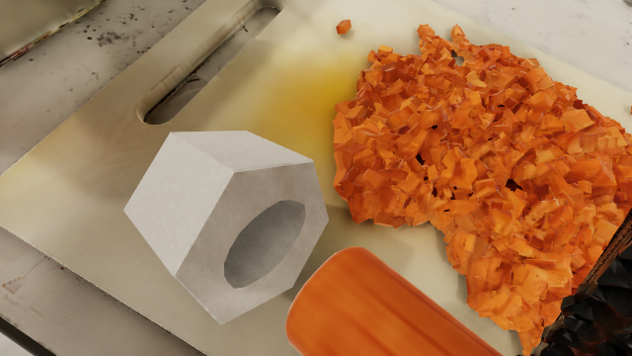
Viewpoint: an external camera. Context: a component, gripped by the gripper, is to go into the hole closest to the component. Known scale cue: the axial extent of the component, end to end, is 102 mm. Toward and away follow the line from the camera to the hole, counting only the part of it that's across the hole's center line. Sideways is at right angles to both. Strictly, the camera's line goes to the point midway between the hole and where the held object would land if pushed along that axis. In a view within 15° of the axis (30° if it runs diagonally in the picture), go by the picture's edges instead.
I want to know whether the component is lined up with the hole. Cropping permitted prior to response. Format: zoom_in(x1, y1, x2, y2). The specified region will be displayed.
zoom_in(180, 36, 500, 356)
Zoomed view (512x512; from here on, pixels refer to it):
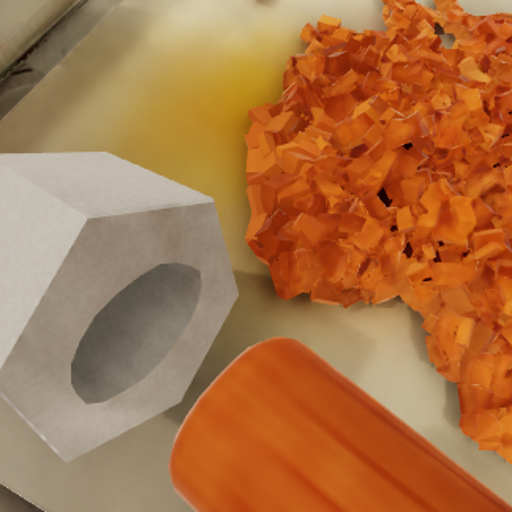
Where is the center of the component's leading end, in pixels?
[220, 394]
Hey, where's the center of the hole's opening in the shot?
[143, 328]
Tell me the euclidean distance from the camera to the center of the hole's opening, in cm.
8.7 cm
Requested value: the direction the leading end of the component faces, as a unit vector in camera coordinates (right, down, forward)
[-0.73, -0.44, 0.52]
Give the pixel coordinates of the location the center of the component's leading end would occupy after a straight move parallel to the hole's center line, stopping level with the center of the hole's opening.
[139, 330]
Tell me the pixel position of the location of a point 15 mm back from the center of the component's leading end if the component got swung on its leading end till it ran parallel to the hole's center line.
[301, 458]
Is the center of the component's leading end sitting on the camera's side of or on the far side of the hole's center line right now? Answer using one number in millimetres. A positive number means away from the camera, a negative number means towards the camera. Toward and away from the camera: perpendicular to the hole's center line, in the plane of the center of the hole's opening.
-1
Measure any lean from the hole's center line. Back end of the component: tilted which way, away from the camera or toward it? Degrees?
Away from the camera, 8°
